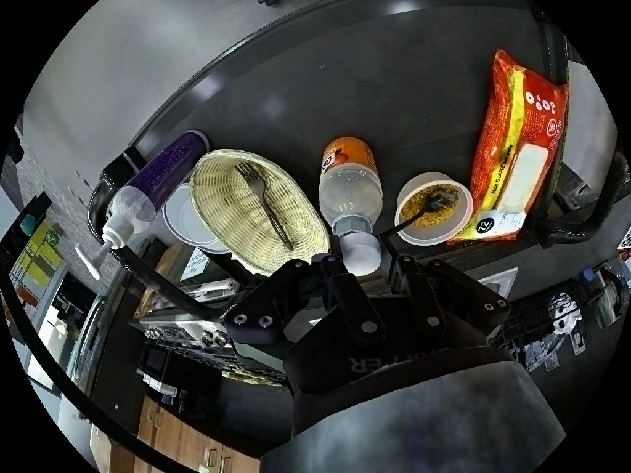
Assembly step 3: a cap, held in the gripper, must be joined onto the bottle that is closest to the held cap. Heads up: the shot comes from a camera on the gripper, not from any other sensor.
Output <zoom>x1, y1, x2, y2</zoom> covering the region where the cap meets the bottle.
<zoom>310, 200, 410, 300</zoom>
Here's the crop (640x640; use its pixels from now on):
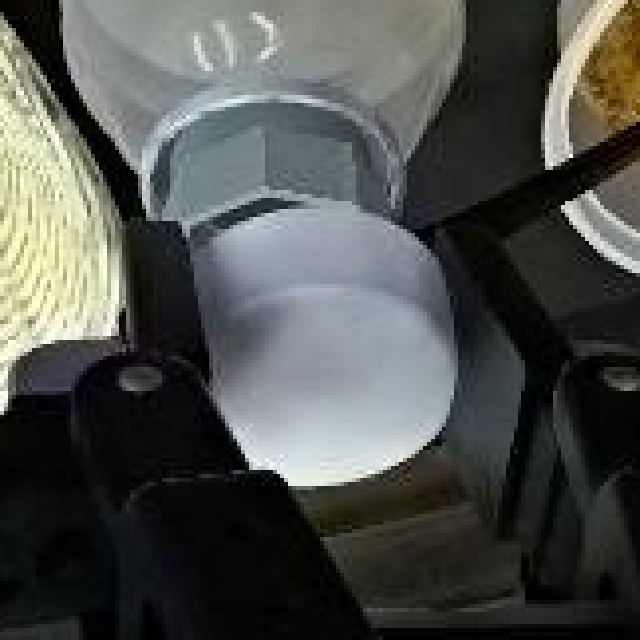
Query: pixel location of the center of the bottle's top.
[278, 272]
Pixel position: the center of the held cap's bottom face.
[308, 313]
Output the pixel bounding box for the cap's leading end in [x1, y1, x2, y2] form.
[167, 205, 448, 406]
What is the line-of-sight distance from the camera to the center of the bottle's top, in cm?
17.0 cm
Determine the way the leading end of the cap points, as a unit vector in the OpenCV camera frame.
[0.07, -0.66, 0.74]
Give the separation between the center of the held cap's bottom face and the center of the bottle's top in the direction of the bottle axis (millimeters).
3.2 mm
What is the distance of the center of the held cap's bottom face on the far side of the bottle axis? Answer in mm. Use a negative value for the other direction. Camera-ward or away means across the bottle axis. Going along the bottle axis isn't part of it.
4.1
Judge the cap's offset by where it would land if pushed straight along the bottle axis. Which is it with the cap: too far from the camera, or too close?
Too far from the camera, 4.1 mm.
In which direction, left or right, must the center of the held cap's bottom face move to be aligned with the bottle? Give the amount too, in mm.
Left, 3.3 mm
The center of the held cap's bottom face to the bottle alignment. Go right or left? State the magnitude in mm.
Left, 3.3 mm
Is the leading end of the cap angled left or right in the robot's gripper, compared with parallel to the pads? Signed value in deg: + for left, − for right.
-3.3
